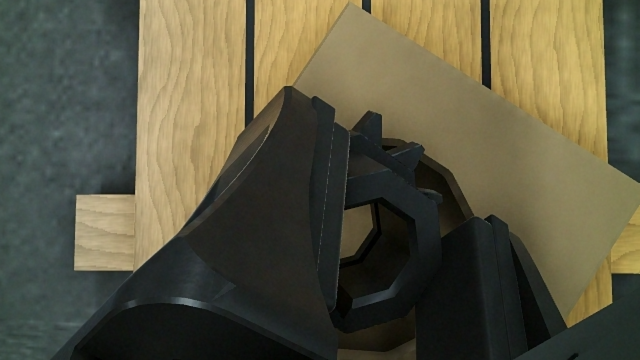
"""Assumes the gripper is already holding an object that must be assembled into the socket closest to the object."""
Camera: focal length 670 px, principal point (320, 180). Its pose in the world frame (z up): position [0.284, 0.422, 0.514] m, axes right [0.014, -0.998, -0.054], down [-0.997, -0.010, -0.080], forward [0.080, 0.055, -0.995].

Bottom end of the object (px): (330, 219)

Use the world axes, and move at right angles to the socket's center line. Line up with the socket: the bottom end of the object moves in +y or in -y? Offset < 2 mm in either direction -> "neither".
-y
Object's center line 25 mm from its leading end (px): (365, 252)
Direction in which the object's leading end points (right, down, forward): [-0.30, -0.23, 0.93]
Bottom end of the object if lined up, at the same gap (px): (366, 248)
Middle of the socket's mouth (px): (365, 247)

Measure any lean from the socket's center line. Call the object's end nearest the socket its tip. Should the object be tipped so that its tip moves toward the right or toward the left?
Its tip should move toward the right.
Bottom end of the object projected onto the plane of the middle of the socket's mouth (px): (332, 220)

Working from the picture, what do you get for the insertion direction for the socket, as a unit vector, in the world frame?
[0.00, 0.00, -1.00]

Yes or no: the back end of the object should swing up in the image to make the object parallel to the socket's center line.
Yes

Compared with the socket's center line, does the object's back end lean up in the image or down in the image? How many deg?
Down, 18.0°

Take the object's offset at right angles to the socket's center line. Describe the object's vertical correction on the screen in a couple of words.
Move it down

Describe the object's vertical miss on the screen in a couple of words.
Too far up
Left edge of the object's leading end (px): (215, 232)

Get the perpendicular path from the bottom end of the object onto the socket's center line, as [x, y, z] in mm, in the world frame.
[-7.2, -9.2, 0.0]

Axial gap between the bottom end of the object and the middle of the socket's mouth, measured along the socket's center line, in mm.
Hard to tell from nearly end-on: roughly 11 to 31 mm. A look from the side would help.

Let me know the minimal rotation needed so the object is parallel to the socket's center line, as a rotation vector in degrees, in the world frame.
[-21, 18, 0]
